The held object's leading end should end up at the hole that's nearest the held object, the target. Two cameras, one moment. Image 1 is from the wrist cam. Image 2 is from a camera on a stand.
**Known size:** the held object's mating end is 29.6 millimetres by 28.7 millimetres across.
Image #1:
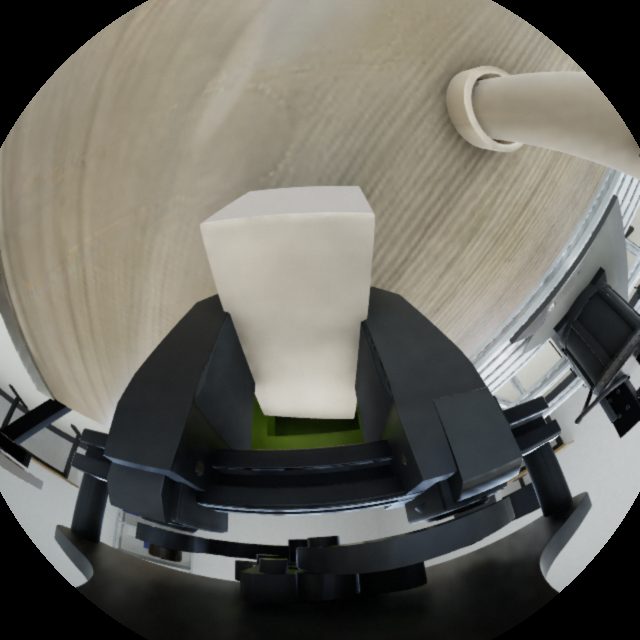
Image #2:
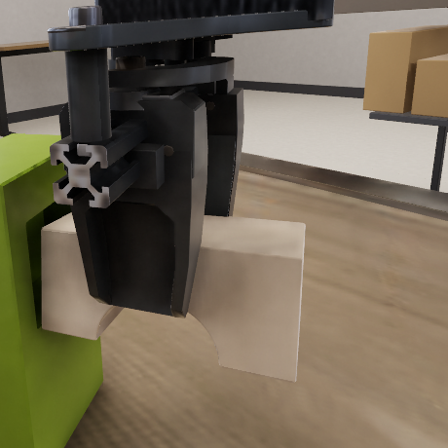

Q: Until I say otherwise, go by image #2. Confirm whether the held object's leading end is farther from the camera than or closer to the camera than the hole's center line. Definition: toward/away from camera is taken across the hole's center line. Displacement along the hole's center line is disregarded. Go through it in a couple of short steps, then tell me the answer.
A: Image #2: leading end at (64, 261), hole at (59, 251)
Image #1: leading end at (311, 384), hole at (314, 393)
Let g be the gap along the axis, d the offset away from image #2's camera, and s the offset downward in image #2
s ≈ 2.6 mm
In image #2 it looks 1.7 mm out along the axis: 0.9 g + 0.44 d = 1.7
In image #1 it looks -0.6 mm across the axis (right is positive): -0.87 d + 0.5 s = -0.6
Solving: g = 0.8 mm, d = 2.2 mm
Final answer: farther
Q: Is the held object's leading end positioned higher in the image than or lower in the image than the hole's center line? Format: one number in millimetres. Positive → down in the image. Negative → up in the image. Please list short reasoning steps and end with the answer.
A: Leading end at (64, 261), hole at (59, 251)
Gap along the axis ≈ 0.9 mm
Pushed straight in, it lands at (61, 261)
Its miss has a component of 9.2 px down in the image
Scale that way ≈ 3.49 px/mm
Offset = 9.2 / 3.49 = 2.6 mm
Final answer: 2.6
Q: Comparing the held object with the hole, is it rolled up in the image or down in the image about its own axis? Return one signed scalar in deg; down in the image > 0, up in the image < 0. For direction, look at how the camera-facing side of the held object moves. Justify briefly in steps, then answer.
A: Across its leading end, its midline runs from (63, 214) to (65, 308)
Matched to the hole, that would run from (60, 216) to (68, 304)
So it's rolled about 8° up in the image
Final answer: -8
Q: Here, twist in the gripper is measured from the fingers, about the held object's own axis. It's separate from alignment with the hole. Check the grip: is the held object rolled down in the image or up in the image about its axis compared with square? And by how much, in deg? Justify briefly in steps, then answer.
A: Across its leading end, its midline runs from (63, 214) to (65, 308)
Square in the fingers, that would run from (60, 216) to (68, 305)
So it's rolled about 7° up in the image
Final answer: up, 7°
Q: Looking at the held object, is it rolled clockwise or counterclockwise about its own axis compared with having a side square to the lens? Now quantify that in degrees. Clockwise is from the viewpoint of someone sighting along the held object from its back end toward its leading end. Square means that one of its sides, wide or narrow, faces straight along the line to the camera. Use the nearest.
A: counterclockwise, 22°
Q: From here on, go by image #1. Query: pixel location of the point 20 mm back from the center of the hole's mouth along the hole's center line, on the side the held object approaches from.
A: (310, 355)
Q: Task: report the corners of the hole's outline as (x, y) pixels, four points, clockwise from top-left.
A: (270, 363), (352, 357), (368, 428), (266, 436)
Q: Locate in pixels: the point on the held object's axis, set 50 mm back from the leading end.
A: (298, 252)
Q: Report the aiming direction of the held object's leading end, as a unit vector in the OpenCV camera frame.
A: [0.04, 0.77, 0.63]
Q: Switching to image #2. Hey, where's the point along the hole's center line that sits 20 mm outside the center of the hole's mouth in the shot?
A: (124, 261)
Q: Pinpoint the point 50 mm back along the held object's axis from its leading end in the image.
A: (243, 288)
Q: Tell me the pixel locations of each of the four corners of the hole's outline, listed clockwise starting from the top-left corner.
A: (25, 222), (79, 182), (86, 274), (37, 330)
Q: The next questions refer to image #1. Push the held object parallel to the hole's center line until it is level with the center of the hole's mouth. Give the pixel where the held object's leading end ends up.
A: (311, 386)
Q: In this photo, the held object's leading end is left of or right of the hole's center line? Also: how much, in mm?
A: left, 0.6 mm
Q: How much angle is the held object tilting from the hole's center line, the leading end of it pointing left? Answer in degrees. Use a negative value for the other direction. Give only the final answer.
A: -1
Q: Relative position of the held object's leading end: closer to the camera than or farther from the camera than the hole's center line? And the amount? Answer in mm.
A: farther, 3.4 mm
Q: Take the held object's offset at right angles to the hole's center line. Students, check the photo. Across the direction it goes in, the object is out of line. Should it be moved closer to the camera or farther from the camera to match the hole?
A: Closer
